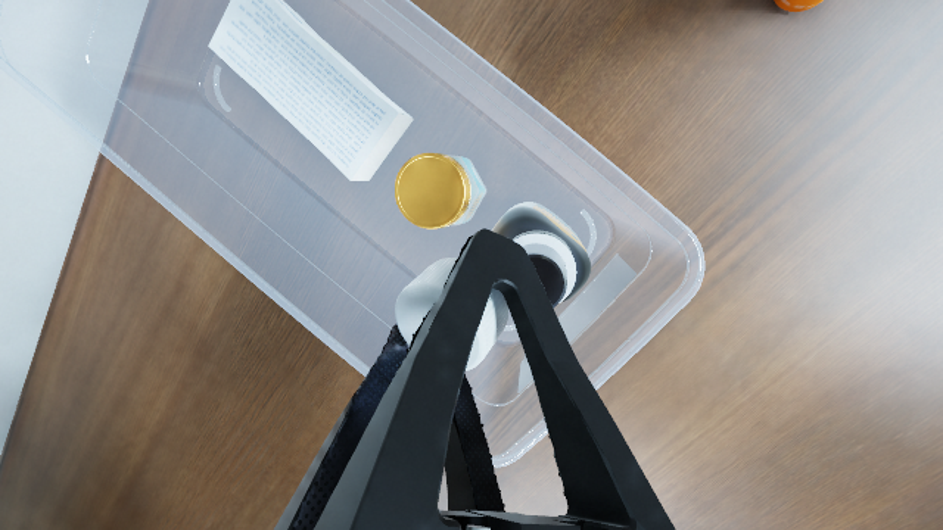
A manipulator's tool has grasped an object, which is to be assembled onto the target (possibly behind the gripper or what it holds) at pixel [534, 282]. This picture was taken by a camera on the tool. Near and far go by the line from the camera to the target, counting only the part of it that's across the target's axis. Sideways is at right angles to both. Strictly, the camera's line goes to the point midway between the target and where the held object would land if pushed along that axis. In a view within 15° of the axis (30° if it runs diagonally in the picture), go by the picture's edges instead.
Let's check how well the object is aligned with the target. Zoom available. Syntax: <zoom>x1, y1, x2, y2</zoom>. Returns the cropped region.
<zoom>330, 160, 660, 490</zoom>
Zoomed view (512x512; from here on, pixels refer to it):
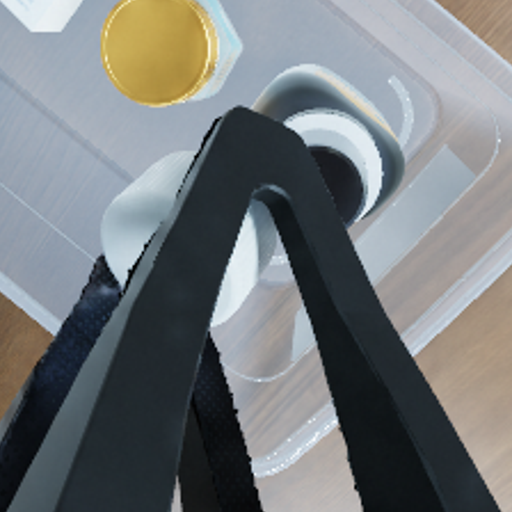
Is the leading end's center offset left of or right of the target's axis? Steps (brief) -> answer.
Leading end at [207, 217], target at [316, 189]
Gap along the axis ≈ 17.2 mm
Pushed straight on, it lands at [225, 194]
Its miss has a component of 80.4 px left
Scale that way ≈ 4.47 px/mm
Offset = 80.4 / 4.47 = 18.0 mm
Answer: left
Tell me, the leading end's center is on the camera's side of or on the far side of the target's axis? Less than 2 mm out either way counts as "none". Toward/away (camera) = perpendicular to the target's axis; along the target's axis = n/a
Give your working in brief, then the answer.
Leading end at [207, 217], target at [316, 189]
Gap along the axis ≈ 17.2 mm
Pushed straight on, it lands at [225, 194]
Its miss has a component of 43.6 px away from the camera
Scale that way ≈ 4.26 px/mm
Offset = 43.6 / 4.26 = 10.2 mm
Answer: far side
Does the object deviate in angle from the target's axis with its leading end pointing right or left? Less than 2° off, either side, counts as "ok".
right
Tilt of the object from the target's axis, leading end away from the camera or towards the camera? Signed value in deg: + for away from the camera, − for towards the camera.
-22
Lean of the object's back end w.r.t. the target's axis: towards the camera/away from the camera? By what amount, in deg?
22° away
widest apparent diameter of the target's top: 102 px
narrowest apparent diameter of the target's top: 95 px
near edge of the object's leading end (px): [226, 159]
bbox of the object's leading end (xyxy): [144, 150, 277, 278]
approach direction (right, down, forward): [0.21, -0.21, 0.96]
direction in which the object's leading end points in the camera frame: [0.46, -0.46, 0.76]
